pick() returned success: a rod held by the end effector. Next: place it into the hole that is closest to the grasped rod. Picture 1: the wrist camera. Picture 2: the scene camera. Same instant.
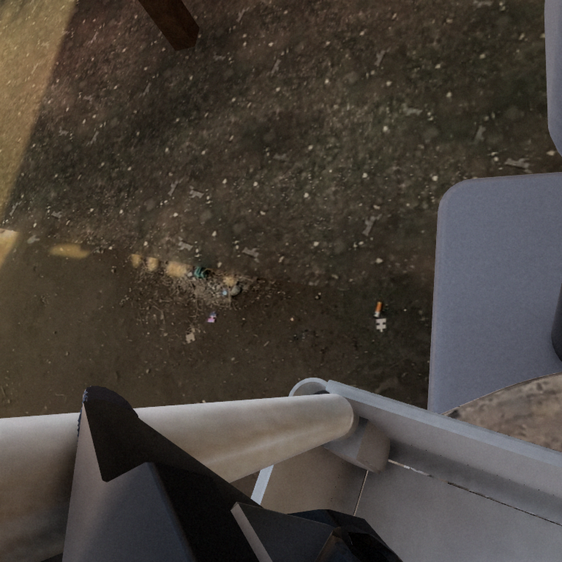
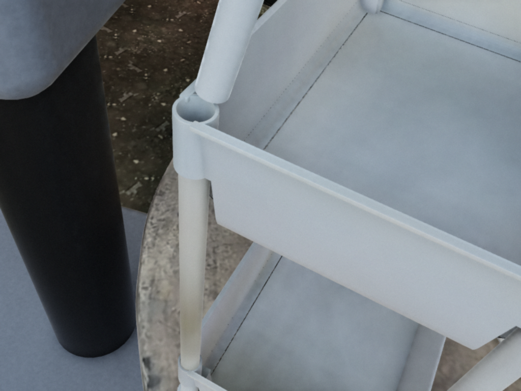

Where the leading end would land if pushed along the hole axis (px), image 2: (211, 97)
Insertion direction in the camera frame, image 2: [-0.11, 0.64, 0.76]
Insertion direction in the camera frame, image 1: [0.38, 0.37, 0.85]
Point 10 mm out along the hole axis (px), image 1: (301, 398)
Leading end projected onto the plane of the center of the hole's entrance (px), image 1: (335, 416)
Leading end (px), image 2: (212, 91)
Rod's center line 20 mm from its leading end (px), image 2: (225, 50)
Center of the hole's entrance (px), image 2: (195, 108)
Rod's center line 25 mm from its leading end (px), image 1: (311, 420)

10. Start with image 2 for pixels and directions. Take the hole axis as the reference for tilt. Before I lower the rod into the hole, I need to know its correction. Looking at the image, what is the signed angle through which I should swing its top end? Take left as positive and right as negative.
12°

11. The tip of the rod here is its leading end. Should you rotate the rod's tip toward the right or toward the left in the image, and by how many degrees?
Toward the right, 12°

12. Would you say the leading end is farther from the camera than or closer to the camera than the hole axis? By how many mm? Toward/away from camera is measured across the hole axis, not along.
7.4 mm farther

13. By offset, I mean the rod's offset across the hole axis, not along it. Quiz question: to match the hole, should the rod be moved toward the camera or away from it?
Toward it
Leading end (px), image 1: (332, 415)
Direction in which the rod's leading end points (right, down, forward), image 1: [0.33, 0.18, 0.93]
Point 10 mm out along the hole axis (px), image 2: (196, 88)
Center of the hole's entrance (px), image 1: (311, 403)
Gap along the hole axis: 2.8 mm

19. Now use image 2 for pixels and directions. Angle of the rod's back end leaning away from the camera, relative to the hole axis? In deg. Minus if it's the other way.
0

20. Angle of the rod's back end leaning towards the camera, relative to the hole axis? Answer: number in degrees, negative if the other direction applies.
0

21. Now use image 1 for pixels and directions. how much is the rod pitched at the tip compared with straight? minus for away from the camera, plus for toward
-8°

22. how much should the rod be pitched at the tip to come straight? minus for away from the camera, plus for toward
+8°

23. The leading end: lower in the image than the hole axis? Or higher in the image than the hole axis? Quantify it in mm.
0.2 mm lower
